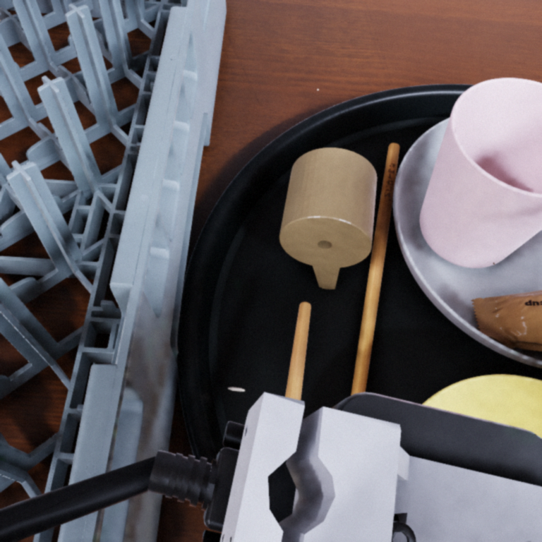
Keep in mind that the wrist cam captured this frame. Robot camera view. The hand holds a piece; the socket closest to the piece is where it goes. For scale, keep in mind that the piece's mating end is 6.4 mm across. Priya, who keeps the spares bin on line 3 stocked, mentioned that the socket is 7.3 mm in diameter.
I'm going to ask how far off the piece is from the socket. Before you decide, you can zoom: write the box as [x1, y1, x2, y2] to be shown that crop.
[210, 220, 380, 390]
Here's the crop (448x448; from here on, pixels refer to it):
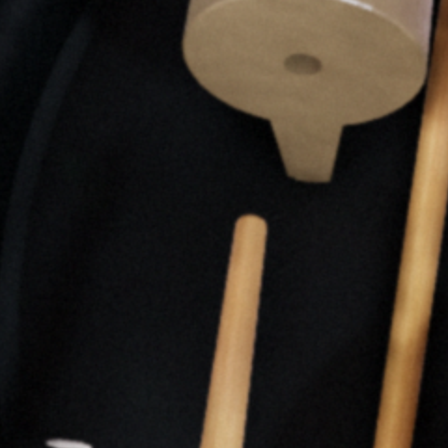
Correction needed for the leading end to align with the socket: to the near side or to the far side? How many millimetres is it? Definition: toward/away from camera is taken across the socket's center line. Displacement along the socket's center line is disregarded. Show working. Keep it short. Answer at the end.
Leading end at [251, 220], socket at [302, 64]
Gap along the axis ≈ 33.0 mm
Pushed straight in, it lands at [274, 67]
Its miss has a component of 6.4 px to the far side
Scale that way ≈ 2.85 px/mm
Offset = 6.4 / 2.85 = 2.2 mm
So: Near side, 2.2 mm
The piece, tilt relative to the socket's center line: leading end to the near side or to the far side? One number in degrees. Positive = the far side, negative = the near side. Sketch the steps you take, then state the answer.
If it were straight, the piece would be seen about 64° from end-on
It's seen about 56° from end-on
Its rear end leans 64 - 56 = 8° to the near side, so its leading end points to the far side
So: 8
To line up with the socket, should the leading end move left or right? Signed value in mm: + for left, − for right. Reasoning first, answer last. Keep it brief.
Leading end at [251, 220], socket at [302, 64]
Gap along the axis ≈ 33.0 mm
Pushed straight in, it lands at [274, 67]
Its miss has a component of 27.8 px left
Scale that way ≈ 5.29 px/mm
Offset = 27.8 / 5.29 = 5.3 mm
So: -5.3
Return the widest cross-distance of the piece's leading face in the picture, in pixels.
31 px
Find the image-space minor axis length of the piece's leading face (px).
17 px
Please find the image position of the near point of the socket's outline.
[304, 54]
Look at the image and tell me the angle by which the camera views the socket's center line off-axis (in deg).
57°
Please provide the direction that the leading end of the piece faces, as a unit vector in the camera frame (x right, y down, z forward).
[0.15, -0.79, 0.60]
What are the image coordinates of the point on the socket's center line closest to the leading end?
[282, 219]
